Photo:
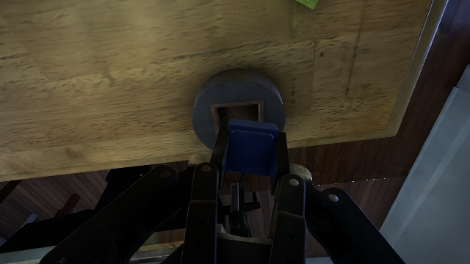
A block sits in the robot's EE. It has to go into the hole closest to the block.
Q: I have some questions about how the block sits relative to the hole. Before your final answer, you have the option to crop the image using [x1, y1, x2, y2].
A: [180, 60, 300, 180]
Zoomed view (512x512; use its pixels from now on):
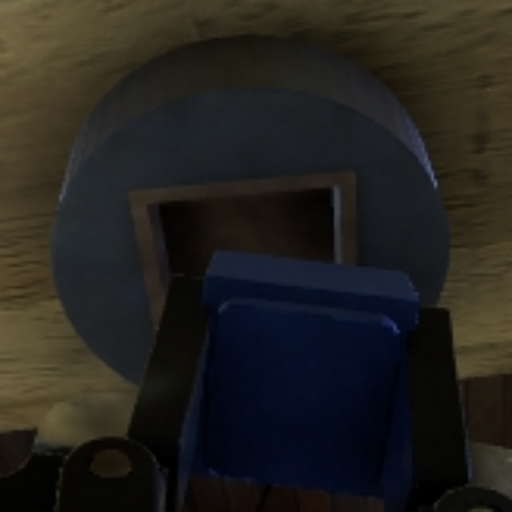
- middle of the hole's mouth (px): (250, 272)
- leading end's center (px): (299, 352)
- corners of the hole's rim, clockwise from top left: (146, 203), (339, 186), (343, 334), (172, 349)
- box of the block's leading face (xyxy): [197, 249, 407, 451]
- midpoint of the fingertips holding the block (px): (302, 339)
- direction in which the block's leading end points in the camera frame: [0.07, -0.25, 0.96]
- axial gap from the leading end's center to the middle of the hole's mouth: 19.1 mm
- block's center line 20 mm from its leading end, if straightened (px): (308, 439)
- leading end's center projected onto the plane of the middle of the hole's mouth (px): (292, 283)
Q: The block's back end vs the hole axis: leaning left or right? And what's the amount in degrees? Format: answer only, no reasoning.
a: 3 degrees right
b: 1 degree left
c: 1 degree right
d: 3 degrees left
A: d
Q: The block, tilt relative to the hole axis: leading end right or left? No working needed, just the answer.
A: right
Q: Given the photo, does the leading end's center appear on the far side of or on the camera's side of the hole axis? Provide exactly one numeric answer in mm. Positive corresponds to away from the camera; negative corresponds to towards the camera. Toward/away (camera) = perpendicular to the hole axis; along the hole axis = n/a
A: +3.2
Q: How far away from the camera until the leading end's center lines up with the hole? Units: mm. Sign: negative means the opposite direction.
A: -3.2
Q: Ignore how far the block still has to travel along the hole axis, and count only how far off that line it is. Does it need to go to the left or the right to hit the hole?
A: left
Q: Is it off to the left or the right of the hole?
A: right
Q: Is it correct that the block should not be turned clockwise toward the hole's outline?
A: Yes
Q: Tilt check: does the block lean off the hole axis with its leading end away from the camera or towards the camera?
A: away
